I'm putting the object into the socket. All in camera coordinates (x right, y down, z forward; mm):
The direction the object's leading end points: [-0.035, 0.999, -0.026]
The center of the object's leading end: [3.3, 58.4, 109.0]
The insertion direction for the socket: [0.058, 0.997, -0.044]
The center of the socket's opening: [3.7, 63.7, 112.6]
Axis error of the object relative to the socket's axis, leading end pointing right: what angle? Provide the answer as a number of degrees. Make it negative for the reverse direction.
-5
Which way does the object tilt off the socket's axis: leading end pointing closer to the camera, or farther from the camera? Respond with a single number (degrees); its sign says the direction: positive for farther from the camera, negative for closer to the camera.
1
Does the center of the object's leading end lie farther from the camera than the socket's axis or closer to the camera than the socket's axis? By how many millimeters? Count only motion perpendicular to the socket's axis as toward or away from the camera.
closer, 3.8 mm
